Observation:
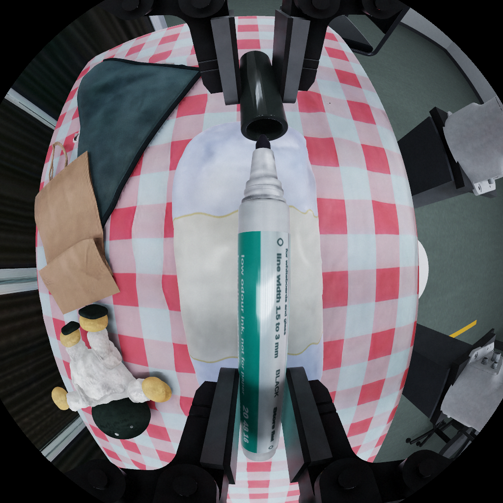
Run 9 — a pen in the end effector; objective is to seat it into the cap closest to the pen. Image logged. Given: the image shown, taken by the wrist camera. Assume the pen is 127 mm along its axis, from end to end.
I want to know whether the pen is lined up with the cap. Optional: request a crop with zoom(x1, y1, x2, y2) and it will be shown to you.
zoom(200, 90, 300, 190)
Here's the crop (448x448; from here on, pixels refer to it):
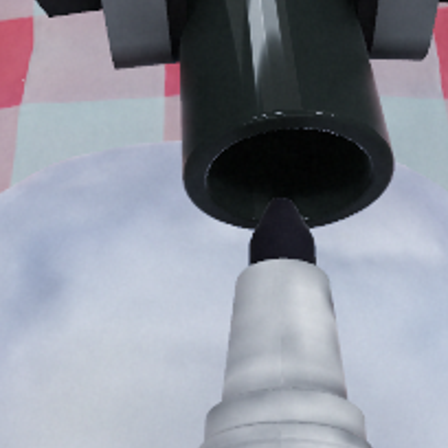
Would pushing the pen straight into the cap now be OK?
No. Tilt the pen's tail end 4° right, pivoting on its leading end. Then slide it straight in.
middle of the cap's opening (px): (289,179)
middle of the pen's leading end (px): (281,202)
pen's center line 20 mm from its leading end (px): (285,431)
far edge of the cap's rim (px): (294,221)
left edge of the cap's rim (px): (207,188)
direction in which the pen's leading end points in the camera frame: [0.00, -1.00, 0.04]
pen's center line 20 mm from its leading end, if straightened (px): (306,433)
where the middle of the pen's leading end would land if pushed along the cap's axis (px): (279,192)
